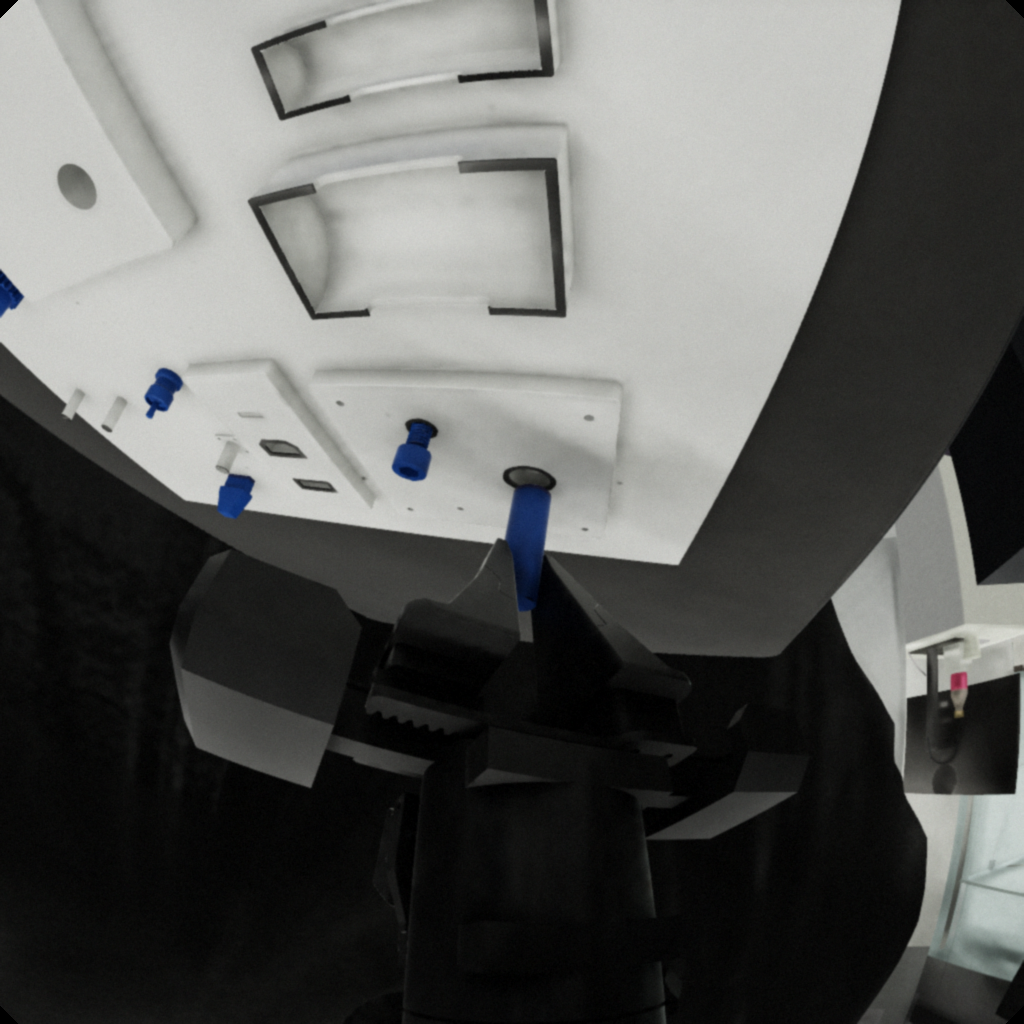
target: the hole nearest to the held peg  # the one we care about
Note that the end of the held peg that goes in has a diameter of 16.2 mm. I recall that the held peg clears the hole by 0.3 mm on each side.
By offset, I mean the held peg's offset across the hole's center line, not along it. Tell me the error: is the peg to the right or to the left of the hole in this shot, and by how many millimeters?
To the right, 2 millimeters
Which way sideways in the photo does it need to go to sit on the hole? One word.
left
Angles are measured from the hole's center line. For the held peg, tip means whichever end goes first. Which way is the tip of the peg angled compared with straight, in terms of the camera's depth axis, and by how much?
Away from the camera, 9.4°
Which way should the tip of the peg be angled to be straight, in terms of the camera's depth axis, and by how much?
Toward the camera, 9.4°
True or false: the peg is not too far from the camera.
False
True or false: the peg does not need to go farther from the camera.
True
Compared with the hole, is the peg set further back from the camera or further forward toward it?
Further back
